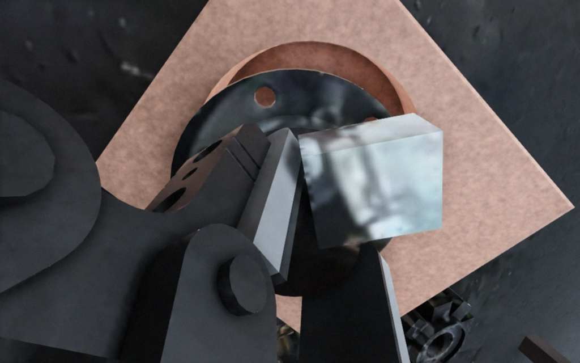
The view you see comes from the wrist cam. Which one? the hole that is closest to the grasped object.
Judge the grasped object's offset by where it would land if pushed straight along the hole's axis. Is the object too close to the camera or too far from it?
Too far
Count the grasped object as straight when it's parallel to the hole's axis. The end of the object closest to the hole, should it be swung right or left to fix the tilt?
It should be swung right.
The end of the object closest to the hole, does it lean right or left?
It leans left.
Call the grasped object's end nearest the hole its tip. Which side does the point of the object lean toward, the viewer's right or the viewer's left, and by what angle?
The viewer's left, 6°
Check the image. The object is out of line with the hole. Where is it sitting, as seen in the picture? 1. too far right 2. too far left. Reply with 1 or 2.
2
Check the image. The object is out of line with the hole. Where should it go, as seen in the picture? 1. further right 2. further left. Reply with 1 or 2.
1
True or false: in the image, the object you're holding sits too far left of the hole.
True
